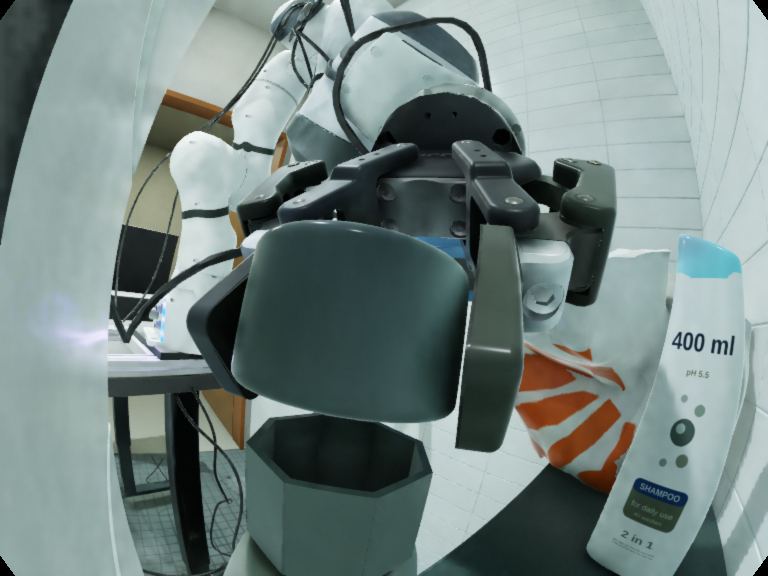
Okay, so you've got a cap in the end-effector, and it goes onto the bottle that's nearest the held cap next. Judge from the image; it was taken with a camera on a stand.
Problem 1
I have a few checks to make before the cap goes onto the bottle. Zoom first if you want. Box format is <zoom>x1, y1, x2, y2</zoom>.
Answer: <zoom>150, 130, 560, 540</zoom>
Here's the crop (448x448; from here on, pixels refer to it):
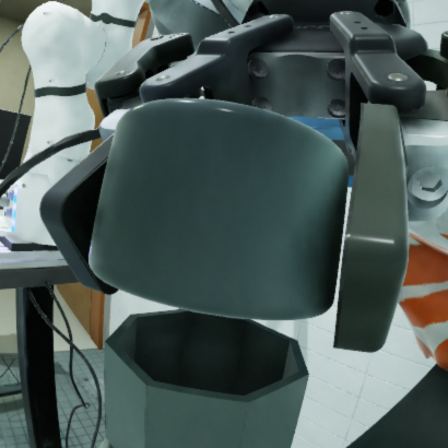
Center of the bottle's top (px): (210, 344)
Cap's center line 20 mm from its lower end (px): (232, 165)
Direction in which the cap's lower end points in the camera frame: [-0.16, 0.96, -0.22]
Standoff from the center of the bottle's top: 8.0 mm
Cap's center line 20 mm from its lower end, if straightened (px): (229, 162)
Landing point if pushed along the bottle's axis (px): (204, 343)

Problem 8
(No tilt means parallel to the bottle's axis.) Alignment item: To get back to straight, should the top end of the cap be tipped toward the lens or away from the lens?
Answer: The top end should be tipped 10° toward the lens.

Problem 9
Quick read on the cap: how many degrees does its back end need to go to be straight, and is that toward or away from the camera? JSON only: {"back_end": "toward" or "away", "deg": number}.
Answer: {"back_end": "toward", "deg": 10}
